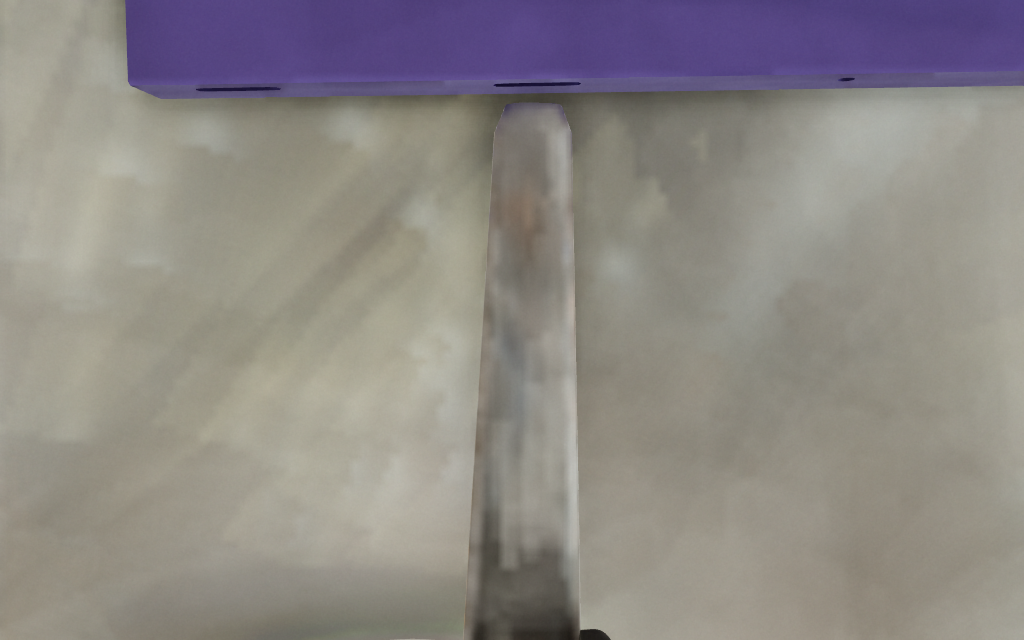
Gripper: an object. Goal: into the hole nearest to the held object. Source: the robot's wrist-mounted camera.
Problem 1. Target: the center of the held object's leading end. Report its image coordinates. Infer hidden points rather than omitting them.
x=533, y=104

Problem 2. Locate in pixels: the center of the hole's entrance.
x=537, y=84

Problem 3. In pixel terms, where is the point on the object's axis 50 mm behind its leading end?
x=525, y=461

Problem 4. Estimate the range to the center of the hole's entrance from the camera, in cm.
12.3 cm

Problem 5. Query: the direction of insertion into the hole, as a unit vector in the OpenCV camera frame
[-0.01, -1.00, -0.06]

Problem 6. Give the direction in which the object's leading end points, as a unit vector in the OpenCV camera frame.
[0.02, -0.99, 0.13]

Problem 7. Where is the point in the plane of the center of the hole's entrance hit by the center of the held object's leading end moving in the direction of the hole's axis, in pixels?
x=533, y=87

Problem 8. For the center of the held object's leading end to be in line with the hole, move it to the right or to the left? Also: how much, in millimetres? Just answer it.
right, 0.5 mm

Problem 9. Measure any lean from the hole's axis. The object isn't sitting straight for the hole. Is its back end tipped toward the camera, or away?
Toward

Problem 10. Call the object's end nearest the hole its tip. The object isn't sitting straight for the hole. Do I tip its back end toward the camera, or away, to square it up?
Away

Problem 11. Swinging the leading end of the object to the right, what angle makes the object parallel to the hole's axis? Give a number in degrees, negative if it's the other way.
-1

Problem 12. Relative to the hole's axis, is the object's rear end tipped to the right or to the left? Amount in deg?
left, 1°

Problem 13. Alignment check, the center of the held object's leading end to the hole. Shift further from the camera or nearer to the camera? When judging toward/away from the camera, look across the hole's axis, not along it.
nearer

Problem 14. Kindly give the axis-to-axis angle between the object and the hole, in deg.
11°
